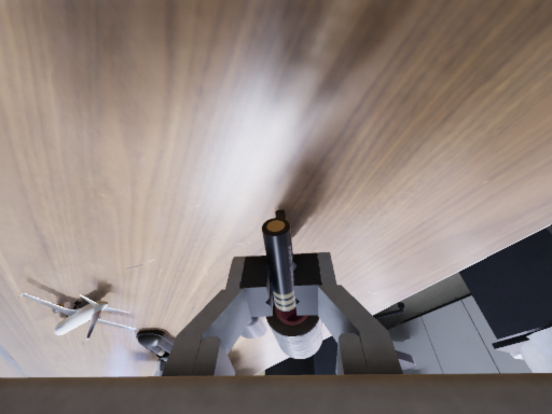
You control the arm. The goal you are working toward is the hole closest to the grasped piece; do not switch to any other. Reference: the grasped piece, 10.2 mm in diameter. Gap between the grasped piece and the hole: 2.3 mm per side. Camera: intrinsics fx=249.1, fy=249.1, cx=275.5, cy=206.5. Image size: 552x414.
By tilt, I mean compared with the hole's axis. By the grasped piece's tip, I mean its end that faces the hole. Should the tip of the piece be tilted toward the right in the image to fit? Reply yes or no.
yes
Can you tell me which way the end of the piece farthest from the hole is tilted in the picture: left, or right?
Right
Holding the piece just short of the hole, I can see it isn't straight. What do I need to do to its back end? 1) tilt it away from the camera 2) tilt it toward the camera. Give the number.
2
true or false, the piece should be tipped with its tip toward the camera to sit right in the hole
false
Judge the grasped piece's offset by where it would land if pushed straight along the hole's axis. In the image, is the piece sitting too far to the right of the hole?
No
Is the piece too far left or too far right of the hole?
left
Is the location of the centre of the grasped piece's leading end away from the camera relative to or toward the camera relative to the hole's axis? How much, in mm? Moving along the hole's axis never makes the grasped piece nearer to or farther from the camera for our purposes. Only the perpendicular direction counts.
toward, 5.8 mm
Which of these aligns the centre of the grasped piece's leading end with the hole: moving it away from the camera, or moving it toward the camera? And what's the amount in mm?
away, 5.8 mm
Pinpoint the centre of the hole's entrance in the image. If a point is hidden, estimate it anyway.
(292, 306)
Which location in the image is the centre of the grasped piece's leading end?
(286, 303)
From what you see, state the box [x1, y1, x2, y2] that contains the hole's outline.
[278, 293, 306, 321]
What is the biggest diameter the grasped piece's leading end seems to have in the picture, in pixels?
23 px
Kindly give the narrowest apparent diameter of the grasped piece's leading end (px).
20 px
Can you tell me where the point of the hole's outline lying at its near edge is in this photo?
(296, 320)
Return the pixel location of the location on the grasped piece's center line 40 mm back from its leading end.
(277, 235)
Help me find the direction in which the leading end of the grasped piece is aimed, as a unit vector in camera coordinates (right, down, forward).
[0.11, 0.83, 0.55]
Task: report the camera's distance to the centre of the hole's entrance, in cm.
14.0 cm
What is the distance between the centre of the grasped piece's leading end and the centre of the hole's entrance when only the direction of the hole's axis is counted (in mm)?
18.6 mm
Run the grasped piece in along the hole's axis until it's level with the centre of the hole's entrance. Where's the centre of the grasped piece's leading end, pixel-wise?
(291, 319)
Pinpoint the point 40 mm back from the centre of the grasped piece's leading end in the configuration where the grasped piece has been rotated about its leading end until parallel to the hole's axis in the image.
(270, 252)
